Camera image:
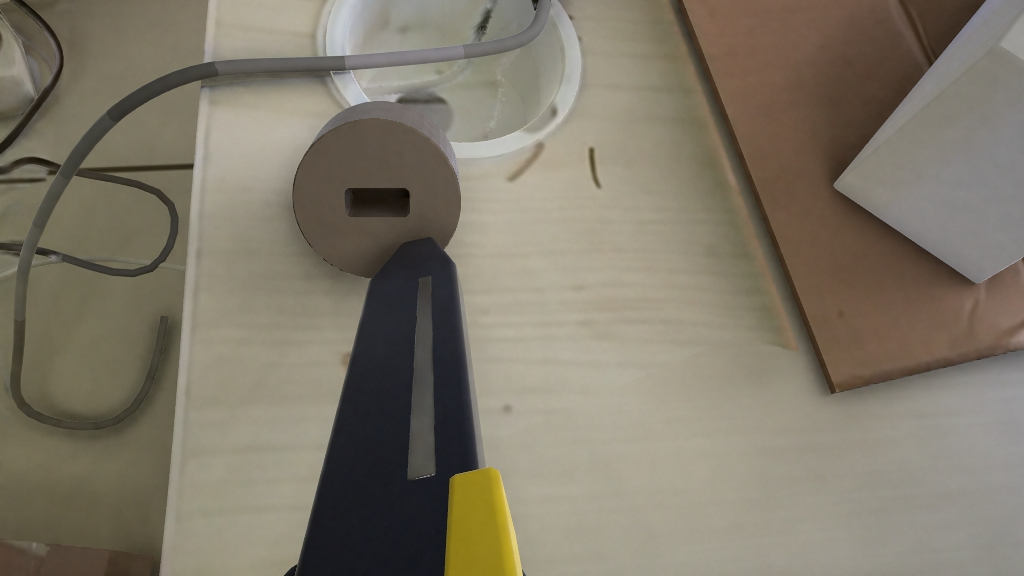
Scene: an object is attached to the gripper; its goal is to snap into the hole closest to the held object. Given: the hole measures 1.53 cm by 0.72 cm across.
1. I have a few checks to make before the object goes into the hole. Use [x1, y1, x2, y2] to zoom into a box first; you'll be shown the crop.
[300, 170, 540, 410]
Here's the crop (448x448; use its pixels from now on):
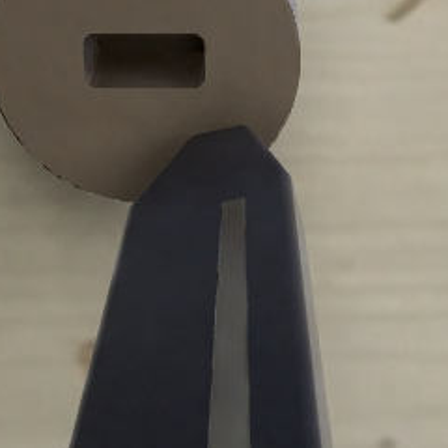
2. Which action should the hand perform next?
Twist the object 13 degrees clockwise, as seen from its back end. Move the object 11 mm to the left and 7 mm nearer to the camera. Then slide it straight in.
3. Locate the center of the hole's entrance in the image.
(144, 61)
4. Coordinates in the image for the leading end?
(221, 138)
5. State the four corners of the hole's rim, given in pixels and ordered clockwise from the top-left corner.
(82, 33), (204, 33), (205, 88), (85, 88)
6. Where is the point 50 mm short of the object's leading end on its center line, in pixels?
(212, 319)
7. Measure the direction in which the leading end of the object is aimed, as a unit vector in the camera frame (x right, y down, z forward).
[-0.09, -0.40, 0.91]
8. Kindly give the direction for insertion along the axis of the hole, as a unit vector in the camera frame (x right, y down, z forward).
[-0.08, -0.38, 0.92]
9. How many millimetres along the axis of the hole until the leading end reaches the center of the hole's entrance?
5 mm
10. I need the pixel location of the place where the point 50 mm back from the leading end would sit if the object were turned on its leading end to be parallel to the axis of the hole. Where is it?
(209, 311)
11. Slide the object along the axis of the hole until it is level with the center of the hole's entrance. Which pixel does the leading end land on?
(221, 126)
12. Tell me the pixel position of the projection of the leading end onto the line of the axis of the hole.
(141, 71)
